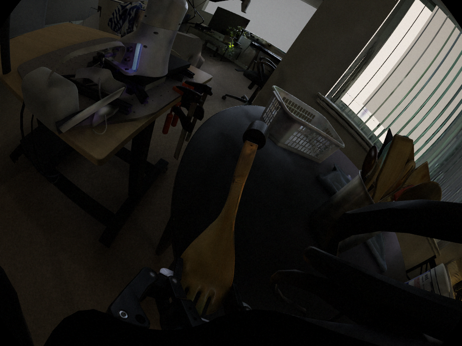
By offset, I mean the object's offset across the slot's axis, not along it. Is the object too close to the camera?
No.
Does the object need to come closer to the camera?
Yes.
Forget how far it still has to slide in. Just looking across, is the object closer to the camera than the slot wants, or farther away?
farther away
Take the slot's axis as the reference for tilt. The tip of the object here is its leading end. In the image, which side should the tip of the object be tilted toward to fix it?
Right
